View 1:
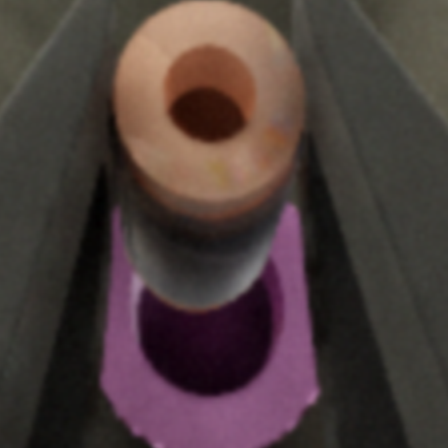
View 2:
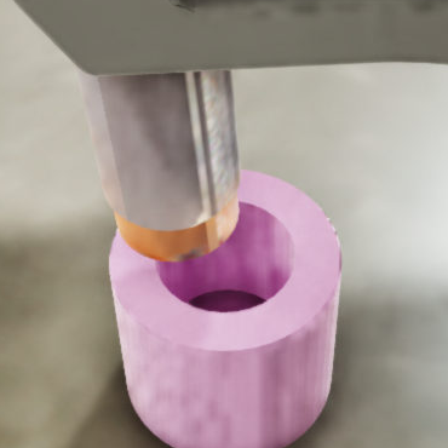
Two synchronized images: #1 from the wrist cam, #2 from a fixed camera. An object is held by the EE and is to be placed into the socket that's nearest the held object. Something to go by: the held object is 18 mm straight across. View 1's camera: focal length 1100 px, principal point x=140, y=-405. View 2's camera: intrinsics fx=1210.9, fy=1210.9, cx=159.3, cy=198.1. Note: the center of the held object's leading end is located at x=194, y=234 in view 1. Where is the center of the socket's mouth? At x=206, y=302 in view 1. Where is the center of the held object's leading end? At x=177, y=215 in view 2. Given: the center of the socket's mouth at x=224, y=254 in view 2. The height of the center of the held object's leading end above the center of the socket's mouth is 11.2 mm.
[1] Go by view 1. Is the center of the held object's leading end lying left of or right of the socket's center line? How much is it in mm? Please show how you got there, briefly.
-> Bottom at x=194, y=234, socket at x=206, y=302
Gap along the axis ≈ 11.2 mm
Pushed straight in, it lands at x=194, y=247
Its miss has a component of 10.8 px left
Scale that way ≈ 7.63 px/mm
Offset = 10.8 / 7.63 = 1.4 mm
So: 1.4 mm left
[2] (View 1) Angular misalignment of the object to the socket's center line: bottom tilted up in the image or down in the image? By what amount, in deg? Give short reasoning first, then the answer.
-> Bottom at x=194, y=234
50 mm back along its center line: x=206, y=118
If it were straight, that would be at x=197, y=150
The difference has a component of 32.0 px up in the image
At about 12.05 px/mm, that's 32.0 / 12.05 = 2.7 mm
Its back end leans asin(2.7 / 50) = 3° that way, so its bottom points down in the image
So: 3° down
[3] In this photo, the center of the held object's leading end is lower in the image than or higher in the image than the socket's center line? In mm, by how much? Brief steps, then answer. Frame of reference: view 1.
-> Bottom at x=194, y=234, socket at x=206, y=302
Gap along the axis ≈ 11.2 mm
Pushed straight in, it lands at x=194, y=247
Its miss has a component of 54.8 px up in the image
Scale that way ≈ 8.85 px/mm
Offset = 54.8 / 8.85 = 6.2 mm
So: 6.2 mm higher
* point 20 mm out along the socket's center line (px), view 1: x=209, y=284
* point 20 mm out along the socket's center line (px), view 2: x=221, y=160
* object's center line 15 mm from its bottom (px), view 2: x=165, y=138
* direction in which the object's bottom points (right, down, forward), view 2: [0.11, 0.65, 0.75]
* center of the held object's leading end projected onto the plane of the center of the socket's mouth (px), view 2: x=181, y=265
